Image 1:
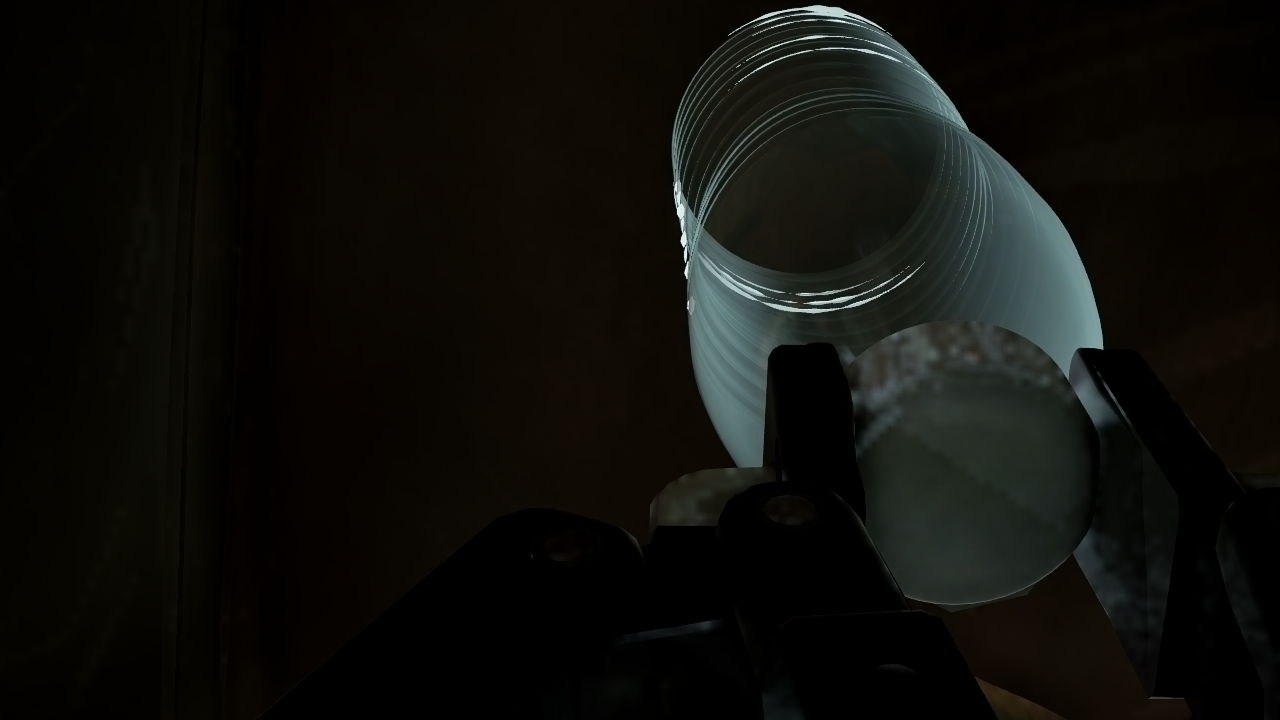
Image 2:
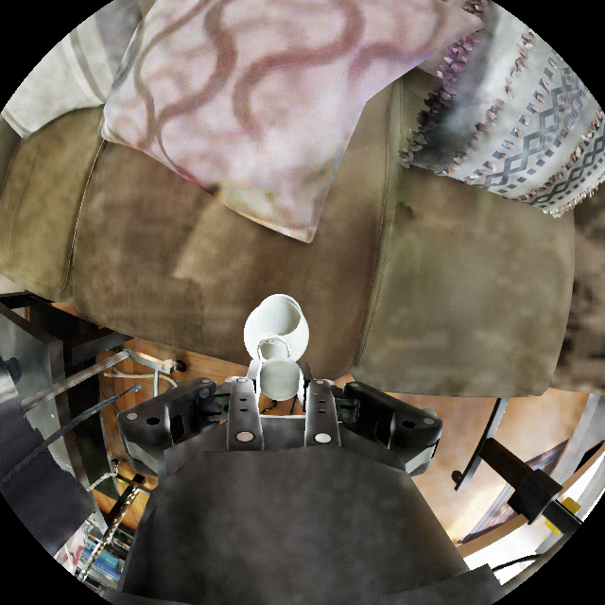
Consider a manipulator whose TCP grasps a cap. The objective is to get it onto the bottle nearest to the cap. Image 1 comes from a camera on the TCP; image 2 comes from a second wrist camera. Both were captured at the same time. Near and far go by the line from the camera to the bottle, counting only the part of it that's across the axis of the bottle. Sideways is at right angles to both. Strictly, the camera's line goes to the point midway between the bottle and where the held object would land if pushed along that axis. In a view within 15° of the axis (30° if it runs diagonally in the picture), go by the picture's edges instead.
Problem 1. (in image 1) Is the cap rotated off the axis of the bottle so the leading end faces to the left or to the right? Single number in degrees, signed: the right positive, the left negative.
1
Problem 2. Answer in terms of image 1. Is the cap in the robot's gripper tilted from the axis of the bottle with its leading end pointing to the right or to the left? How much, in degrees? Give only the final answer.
Right, 1°
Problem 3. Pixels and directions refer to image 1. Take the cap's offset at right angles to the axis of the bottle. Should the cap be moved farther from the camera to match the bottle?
Yes
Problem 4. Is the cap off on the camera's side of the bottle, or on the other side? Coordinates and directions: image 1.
the camera's side
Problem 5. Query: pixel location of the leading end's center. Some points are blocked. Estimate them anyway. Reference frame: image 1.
(946, 440)
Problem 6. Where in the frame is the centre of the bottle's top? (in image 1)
(972, 524)
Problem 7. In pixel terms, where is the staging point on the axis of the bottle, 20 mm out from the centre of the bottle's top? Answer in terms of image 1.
(1009, 614)
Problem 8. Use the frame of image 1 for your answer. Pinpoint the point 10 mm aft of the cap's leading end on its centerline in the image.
(962, 483)
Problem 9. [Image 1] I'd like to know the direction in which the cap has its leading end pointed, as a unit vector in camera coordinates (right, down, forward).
[0.02, -0.40, 0.91]
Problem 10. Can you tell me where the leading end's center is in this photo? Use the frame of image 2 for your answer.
(280, 375)
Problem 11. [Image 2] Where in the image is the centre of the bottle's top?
(273, 353)
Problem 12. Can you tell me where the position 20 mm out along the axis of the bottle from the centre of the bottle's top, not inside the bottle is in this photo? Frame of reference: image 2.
(272, 362)
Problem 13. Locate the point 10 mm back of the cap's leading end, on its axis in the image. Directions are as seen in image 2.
(280, 380)
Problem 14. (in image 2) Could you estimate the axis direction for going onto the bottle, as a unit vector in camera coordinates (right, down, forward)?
[-0.08, -0.10, 0.99]
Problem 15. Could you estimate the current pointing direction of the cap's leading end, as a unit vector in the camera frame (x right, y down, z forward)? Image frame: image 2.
[-0.09, -0.07, 0.99]
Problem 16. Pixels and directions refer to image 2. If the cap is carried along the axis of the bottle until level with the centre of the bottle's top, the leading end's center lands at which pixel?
(280, 371)
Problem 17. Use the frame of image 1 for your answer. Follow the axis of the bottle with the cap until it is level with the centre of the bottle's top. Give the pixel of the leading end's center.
(934, 414)
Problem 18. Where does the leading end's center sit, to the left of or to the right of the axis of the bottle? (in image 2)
Right
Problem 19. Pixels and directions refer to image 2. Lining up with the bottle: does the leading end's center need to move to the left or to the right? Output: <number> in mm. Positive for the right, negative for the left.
-6.1
